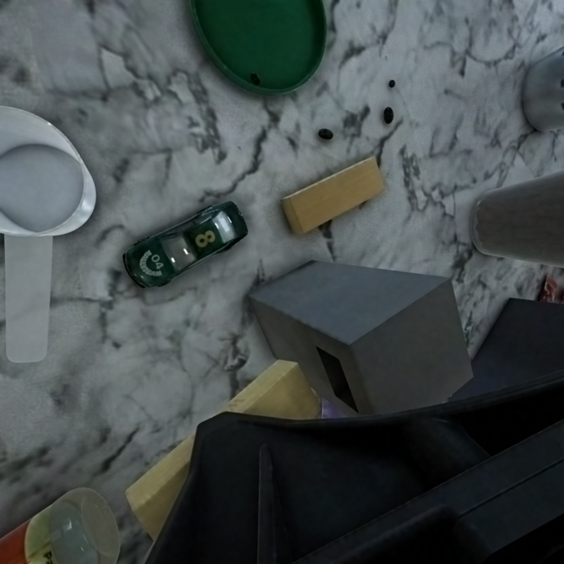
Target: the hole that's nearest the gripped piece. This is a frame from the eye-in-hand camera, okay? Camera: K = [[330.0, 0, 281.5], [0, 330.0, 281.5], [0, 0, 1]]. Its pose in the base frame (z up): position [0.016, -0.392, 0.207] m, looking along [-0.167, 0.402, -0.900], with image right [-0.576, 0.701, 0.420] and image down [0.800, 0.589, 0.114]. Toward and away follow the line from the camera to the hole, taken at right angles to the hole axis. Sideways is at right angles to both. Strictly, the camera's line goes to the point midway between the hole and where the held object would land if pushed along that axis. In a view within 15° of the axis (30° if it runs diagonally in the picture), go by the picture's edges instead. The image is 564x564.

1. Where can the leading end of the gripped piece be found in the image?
(299, 383)

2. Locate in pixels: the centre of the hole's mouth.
(336, 378)

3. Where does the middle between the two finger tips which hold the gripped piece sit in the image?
(227, 442)

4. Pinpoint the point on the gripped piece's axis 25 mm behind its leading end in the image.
(259, 422)

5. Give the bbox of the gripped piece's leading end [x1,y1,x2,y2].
[278, 358, 322, 409]

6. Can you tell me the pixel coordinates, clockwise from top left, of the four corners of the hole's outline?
(315, 345), (338, 359), (359, 413), (335, 395)

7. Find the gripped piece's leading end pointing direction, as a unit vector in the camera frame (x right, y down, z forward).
[0.69, -0.47, 0.54]

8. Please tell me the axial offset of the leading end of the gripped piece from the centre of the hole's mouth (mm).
13.3 mm

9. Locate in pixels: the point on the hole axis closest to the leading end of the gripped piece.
(312, 395)

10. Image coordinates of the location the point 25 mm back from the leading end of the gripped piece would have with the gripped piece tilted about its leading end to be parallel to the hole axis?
(251, 415)

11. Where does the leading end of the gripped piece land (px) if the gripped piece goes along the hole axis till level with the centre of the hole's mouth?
(323, 367)

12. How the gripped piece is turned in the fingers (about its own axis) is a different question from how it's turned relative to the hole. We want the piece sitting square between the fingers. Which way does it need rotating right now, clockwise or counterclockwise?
It needs rotating clockwise, by 8°.

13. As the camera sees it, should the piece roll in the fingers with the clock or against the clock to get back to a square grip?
with the clock

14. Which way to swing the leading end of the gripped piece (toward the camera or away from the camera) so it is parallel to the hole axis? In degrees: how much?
toward, 11°

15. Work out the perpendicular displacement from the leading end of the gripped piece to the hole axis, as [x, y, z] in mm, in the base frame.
[0.8, 1.6, 9.9]

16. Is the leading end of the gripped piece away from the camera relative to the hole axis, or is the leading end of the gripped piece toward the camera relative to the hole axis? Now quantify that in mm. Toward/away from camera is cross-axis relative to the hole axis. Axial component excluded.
away, 6.9 mm

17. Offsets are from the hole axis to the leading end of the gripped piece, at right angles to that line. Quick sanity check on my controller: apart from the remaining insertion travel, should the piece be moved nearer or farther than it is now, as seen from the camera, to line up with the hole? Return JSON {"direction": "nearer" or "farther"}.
{"direction": "nearer"}

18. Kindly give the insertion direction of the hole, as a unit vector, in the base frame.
[-0.89, 0.46, 0.00]

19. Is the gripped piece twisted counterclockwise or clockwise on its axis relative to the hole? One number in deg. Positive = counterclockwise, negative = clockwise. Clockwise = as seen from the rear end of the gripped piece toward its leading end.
7

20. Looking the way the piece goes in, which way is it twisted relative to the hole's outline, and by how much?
Counterclockwise, 7°

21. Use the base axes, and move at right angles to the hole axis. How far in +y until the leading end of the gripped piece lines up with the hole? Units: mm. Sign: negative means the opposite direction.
1.6

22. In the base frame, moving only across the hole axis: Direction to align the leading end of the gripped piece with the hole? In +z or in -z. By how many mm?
+z, 9.9 mm

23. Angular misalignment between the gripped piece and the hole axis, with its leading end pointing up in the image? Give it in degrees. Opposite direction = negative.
9
